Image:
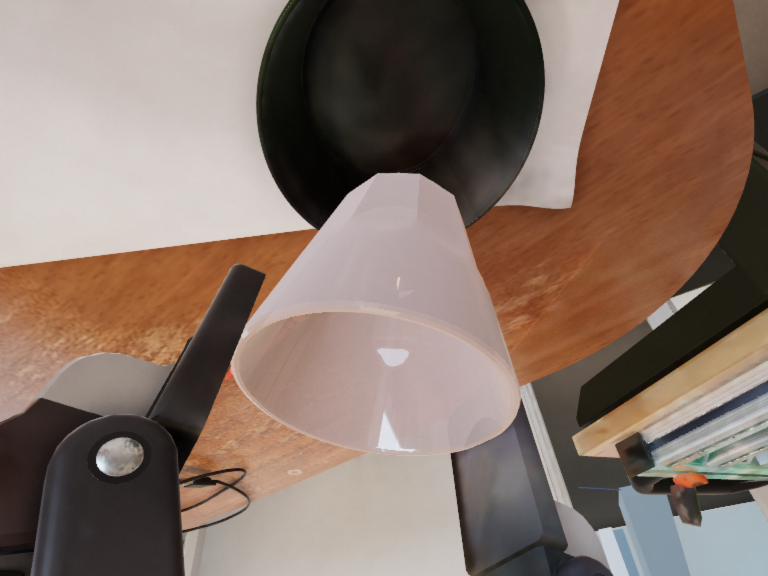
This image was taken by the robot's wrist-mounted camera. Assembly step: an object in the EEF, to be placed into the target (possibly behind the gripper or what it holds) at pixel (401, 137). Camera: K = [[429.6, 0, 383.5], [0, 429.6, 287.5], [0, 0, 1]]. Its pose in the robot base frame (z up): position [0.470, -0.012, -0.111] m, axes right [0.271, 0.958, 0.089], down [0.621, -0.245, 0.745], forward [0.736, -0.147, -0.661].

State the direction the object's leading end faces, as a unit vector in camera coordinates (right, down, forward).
[0.14, -0.73, 0.67]
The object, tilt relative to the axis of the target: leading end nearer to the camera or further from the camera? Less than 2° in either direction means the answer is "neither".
Further
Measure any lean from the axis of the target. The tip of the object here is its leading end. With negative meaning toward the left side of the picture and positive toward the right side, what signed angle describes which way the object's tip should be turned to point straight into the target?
-13°
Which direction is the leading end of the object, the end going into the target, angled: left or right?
right
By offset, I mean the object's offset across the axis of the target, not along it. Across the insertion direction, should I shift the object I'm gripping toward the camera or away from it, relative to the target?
I should shift it toward the camera.
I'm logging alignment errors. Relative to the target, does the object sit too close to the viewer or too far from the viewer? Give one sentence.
It sits too far from the viewer.
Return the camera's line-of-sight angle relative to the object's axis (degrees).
39°
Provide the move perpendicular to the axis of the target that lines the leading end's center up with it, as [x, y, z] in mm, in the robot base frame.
[-16.3, 6.0, 0.0]
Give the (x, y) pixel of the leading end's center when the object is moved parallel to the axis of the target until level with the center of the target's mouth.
(395, 187)
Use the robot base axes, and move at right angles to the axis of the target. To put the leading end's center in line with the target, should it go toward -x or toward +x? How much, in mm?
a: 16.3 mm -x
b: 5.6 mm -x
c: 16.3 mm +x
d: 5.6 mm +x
a
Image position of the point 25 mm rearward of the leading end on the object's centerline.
(391, 284)
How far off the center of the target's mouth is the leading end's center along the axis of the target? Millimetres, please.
17.2 mm
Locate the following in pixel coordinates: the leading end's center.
(402, 222)
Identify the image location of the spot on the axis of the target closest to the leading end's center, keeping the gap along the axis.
(409, 171)
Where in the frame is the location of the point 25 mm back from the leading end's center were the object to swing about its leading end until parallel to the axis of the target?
(413, 285)
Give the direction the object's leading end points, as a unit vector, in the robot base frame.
[0.07, 0.22, -0.97]
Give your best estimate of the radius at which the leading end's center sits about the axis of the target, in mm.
17.3 mm
